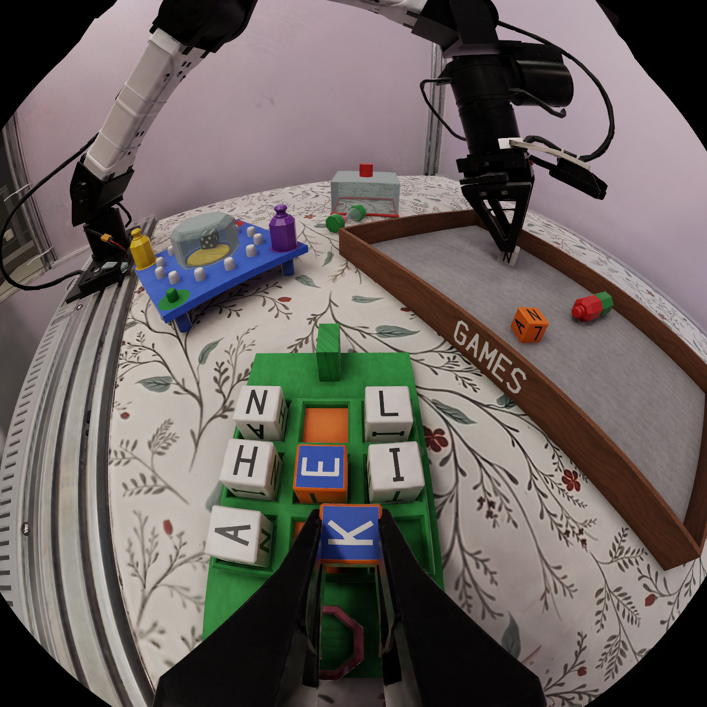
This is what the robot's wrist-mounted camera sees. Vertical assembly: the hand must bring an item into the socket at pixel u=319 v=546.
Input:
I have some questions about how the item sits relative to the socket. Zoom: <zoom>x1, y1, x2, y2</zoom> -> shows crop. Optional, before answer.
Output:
<zoom>260, 440, 450, 630</zoom>
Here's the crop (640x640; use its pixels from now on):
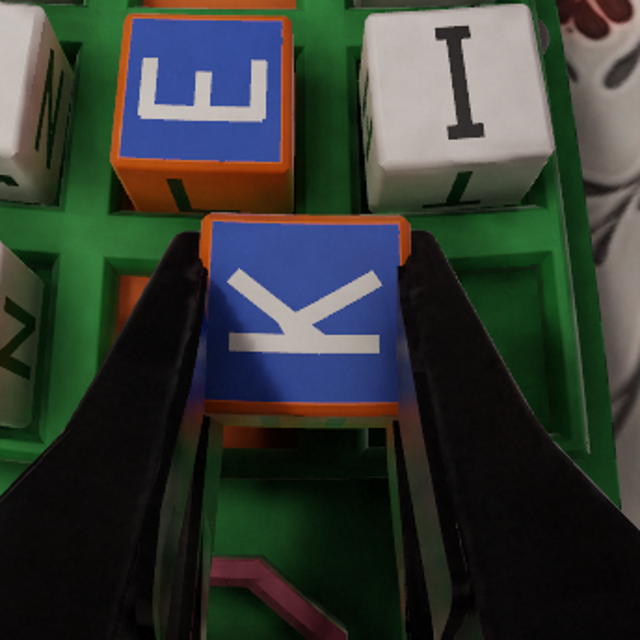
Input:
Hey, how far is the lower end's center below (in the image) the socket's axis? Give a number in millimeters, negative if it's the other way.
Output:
-1
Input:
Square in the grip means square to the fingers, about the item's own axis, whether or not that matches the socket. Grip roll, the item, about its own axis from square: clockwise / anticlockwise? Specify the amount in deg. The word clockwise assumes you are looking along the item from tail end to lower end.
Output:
1° clockwise
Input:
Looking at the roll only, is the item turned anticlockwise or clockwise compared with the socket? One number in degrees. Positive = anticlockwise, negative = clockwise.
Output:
-1
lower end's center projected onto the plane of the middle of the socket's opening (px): (303, 349)
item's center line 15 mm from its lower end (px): (304, 320)
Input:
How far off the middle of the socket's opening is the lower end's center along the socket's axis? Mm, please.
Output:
Can't tell exactly from nearly end-on: roughly 2 to 15 mm. A look from the side would settle it.
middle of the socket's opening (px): (201, 357)
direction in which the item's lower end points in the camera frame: [-0.01, 0.71, 0.70]
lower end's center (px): (303, 342)
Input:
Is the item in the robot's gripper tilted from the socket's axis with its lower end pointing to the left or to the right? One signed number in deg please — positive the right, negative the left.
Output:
-1
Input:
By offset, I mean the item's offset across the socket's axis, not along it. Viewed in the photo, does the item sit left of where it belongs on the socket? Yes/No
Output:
No
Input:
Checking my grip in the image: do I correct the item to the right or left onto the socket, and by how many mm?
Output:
Left, 12 mm
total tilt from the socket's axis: 1°
